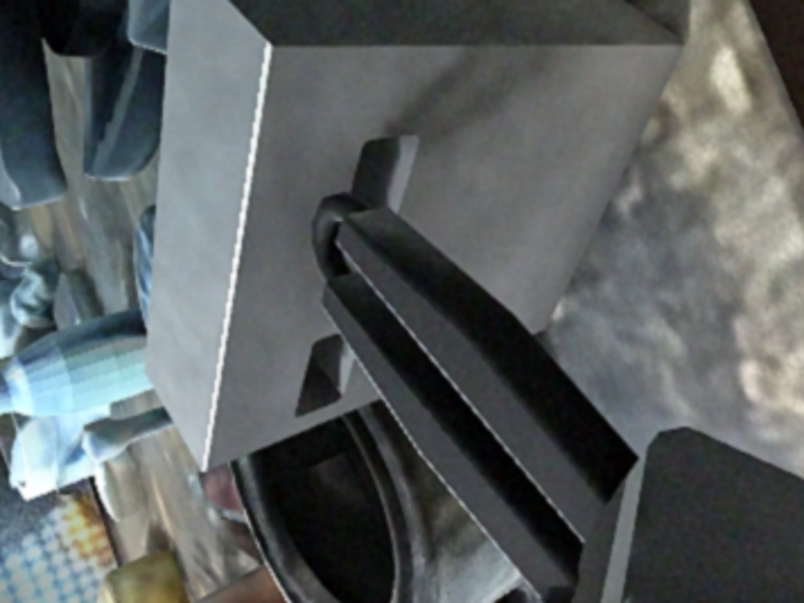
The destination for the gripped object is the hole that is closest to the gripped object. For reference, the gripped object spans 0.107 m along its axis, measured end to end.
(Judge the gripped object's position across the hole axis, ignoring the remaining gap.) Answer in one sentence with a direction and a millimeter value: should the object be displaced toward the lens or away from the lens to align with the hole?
It should be displaced 7.9 mm away from the lens.
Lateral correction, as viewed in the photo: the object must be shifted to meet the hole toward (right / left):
Right
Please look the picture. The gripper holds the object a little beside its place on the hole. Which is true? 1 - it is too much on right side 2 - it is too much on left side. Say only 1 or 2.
2
